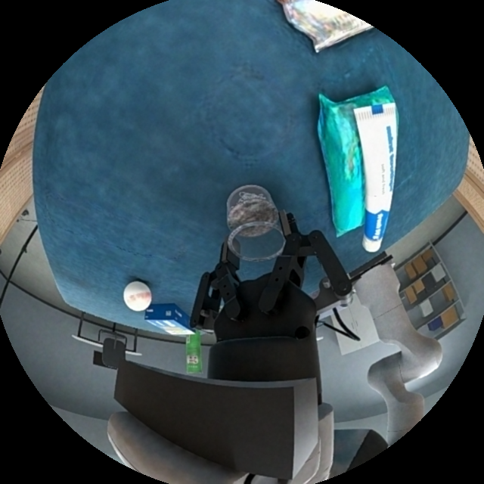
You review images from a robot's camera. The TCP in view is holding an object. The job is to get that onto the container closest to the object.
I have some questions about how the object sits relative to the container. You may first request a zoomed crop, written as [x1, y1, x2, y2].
[200, 160, 310, 270]
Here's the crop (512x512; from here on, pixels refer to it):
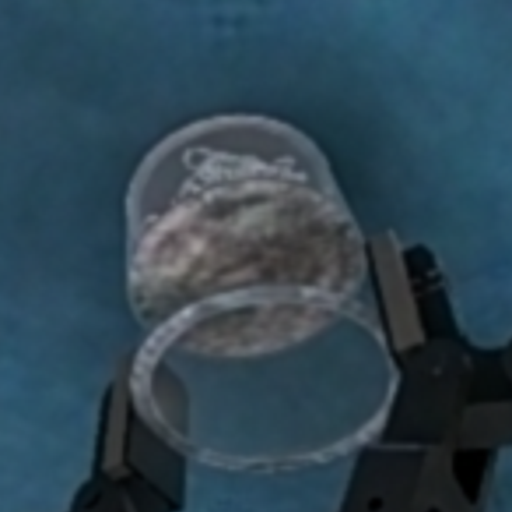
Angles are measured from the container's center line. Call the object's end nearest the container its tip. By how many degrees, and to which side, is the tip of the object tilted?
6° to the right
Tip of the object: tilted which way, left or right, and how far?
6° to the right
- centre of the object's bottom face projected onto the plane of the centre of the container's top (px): (250, 285)
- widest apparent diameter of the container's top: 242 px
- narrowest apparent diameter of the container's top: 177 px
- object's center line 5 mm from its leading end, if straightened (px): (274, 387)
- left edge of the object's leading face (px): (138, 388)
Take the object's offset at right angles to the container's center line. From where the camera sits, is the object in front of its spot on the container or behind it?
behind
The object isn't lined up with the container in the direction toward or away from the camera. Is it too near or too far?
Too far
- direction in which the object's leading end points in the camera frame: [0.00, -0.76, 0.65]
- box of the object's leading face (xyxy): [133, 267, 404, 450]
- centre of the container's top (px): (247, 276)
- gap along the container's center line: 0.027 m
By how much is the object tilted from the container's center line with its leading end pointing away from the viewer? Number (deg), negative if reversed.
2
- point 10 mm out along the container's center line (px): (254, 305)
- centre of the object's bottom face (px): (270, 370)
